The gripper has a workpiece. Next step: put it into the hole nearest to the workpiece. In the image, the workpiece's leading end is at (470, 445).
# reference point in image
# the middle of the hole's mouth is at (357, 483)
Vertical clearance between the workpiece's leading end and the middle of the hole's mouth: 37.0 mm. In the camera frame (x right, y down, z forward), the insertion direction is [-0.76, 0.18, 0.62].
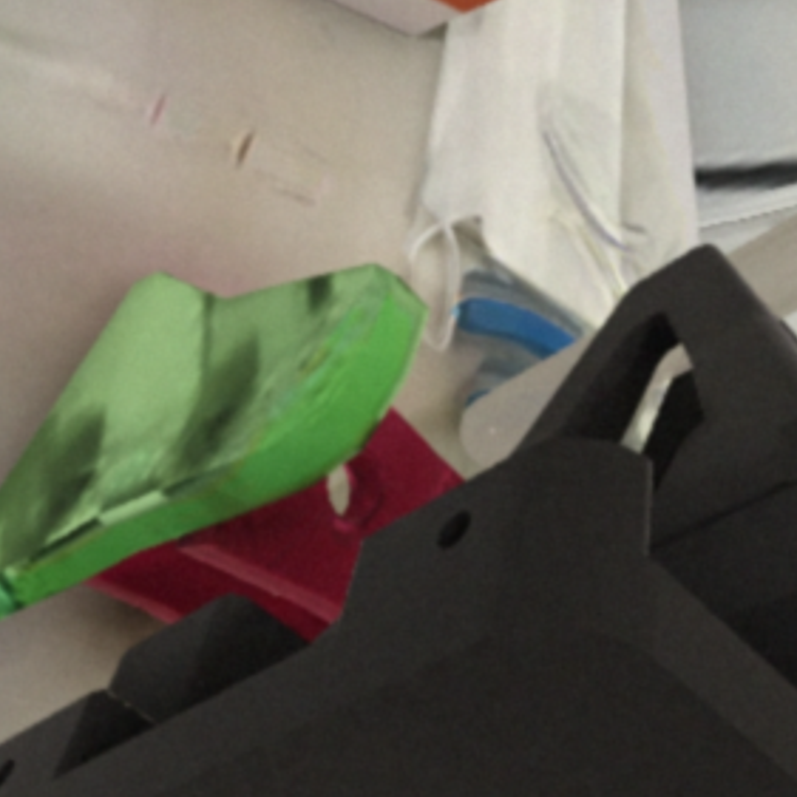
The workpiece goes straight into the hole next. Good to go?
No. Tilt the workpiece's rear end 17° toward the bottom of the picture and 6° nearer to the camera, pivoting on its leading end. Move the workpiece 3.4 mm toward the bottom of the picture and 9.5 mm further from the camera. Then guide it straight in.

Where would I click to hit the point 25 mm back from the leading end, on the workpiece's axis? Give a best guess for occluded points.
(596, 374)

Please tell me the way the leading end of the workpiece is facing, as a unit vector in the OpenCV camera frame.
[-0.75, 0.46, 0.48]

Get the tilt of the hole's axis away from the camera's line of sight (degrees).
42

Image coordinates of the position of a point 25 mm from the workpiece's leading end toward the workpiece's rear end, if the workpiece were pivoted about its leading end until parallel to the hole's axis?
(600, 425)

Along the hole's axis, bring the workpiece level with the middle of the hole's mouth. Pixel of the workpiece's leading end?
(312, 469)
